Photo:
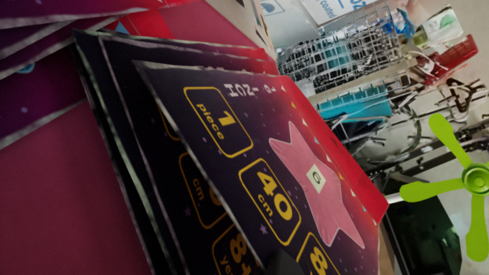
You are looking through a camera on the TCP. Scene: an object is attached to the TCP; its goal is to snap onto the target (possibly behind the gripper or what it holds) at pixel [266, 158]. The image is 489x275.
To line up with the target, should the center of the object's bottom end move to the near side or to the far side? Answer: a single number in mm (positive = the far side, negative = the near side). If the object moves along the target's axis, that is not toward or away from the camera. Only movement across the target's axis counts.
17.2
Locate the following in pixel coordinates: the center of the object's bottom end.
(304, 175)
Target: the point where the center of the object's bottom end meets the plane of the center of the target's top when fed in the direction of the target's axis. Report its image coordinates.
(265, 187)
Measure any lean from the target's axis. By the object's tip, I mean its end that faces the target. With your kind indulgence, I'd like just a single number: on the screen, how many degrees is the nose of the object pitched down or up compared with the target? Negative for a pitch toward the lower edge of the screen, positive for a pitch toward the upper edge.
-14°
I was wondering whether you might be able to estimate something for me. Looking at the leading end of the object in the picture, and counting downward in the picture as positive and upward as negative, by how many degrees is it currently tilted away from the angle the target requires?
+14°
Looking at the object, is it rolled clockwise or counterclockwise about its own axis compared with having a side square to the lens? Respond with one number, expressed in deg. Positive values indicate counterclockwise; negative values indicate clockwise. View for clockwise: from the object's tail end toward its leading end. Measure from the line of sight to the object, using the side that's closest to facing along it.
6
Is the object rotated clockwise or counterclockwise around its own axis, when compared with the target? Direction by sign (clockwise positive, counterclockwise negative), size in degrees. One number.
1
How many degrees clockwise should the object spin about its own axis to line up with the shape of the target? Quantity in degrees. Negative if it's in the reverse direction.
-1
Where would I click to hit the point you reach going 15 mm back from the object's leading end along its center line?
(322, 163)
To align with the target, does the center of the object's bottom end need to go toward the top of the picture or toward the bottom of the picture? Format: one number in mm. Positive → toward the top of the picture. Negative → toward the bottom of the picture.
20.1
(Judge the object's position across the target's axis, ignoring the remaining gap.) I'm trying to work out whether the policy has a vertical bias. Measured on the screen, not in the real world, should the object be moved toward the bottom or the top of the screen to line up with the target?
Top
